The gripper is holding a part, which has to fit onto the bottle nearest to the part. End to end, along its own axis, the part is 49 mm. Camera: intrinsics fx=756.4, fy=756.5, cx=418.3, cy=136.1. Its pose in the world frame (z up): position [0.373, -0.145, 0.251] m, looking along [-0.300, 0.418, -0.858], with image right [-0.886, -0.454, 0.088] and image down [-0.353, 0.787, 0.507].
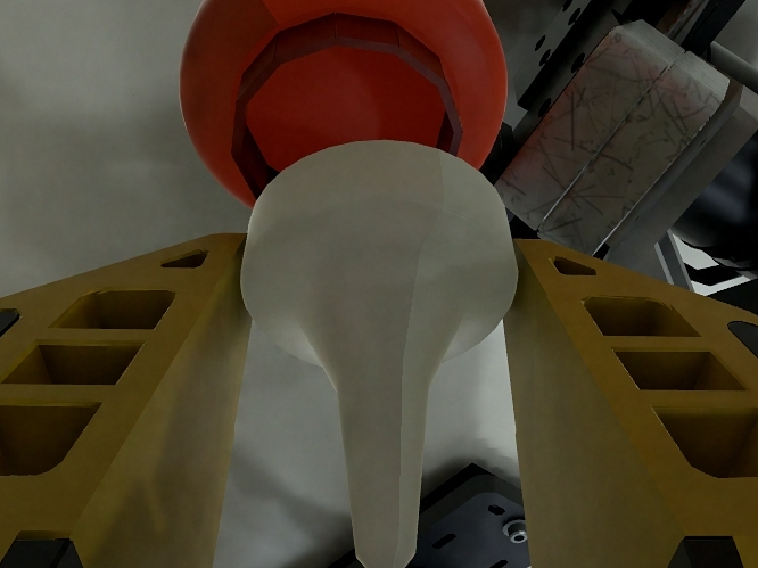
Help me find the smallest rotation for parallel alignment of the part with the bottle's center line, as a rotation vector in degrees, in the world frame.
[9, 2, 0]

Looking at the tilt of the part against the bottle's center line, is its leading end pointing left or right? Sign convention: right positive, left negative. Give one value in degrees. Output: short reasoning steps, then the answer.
Leading end at (379, 234)
30 mm back along its center line: (383, 408)
If it were straight, that would be at (390, 385)
The difference has a component of 8.1 px left
At about 8.03 px/mm, that's 8.1 / 8.03 = 1.0 mm
Its rear end leans asin(1.0 / 30) = 2° that way, so its leading end points right
So: +2

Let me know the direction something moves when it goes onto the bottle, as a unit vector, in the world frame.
[0.00, 0.00, -1.00]

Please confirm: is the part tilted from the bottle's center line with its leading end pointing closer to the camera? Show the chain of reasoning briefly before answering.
If it were straight, the part would be seen about 38° from end-on
It's seen about 47° from end-on
Its rear end leans 47 - 38 = 9° farther from the camera, so its leading end points closer to the camera
So: yes

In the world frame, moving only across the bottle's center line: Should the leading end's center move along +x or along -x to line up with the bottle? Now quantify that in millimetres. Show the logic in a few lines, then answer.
Move right ≈ -4.2 mm, along [-0.89, -0.46, 0.00]
Move farther from the camera ≈ -15.2 mm, along [-0.46, 0.89, 0.00]
x: -4.2 × -0.89 + -15.2 × -0.46 = 10.7 mm
So: +x, 10.7 mm

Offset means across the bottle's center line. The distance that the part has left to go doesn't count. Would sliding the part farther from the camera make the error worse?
Yes

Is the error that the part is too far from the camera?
Yes

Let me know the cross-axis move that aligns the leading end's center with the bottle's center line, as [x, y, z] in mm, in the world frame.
[10.7, -11.6, 0.0]

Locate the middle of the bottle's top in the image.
(347, 143)

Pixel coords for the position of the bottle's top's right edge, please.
(462, 138)

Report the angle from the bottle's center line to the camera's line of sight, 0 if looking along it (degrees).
31°

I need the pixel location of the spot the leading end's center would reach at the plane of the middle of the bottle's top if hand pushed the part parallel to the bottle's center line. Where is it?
(379, 223)
